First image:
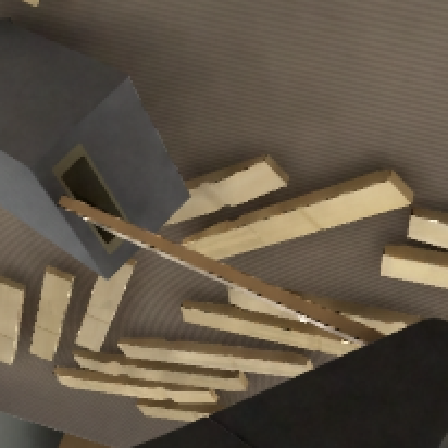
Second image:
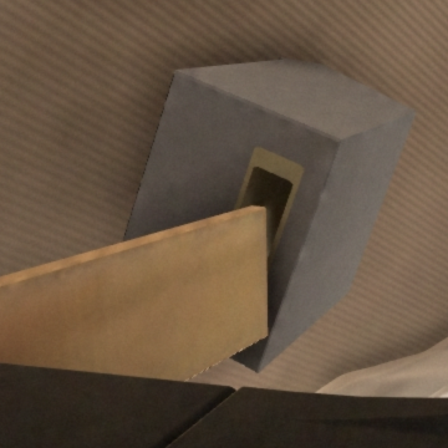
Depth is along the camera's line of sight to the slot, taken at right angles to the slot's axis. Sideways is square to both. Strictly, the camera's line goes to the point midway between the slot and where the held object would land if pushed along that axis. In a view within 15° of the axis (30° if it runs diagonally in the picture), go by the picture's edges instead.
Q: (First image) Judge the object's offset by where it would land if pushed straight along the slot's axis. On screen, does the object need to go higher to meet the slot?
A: Yes

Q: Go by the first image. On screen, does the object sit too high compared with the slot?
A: No

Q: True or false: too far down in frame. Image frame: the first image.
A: True

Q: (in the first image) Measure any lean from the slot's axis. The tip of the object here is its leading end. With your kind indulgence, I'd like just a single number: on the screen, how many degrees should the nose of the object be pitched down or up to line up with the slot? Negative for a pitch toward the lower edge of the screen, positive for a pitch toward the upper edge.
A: +6.0°

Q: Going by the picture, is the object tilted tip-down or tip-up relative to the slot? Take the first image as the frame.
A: tip-down

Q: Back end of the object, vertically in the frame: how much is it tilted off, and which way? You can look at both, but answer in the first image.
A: 6.0°, up

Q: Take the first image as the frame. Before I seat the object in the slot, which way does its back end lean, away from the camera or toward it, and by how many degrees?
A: Away from the camera, by 1.8 degrees.

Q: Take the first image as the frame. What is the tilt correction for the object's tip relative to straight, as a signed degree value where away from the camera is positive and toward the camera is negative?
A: +1.8°

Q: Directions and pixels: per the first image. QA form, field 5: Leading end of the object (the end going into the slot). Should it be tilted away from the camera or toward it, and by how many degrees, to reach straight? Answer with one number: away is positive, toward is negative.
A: 1.8°

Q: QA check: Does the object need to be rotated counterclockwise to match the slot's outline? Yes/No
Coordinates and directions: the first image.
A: No

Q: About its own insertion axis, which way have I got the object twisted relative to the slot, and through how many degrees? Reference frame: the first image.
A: Counterclockwise, through 21.3 degrees.

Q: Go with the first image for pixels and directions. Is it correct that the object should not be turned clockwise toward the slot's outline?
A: No

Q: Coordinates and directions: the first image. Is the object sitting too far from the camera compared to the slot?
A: No
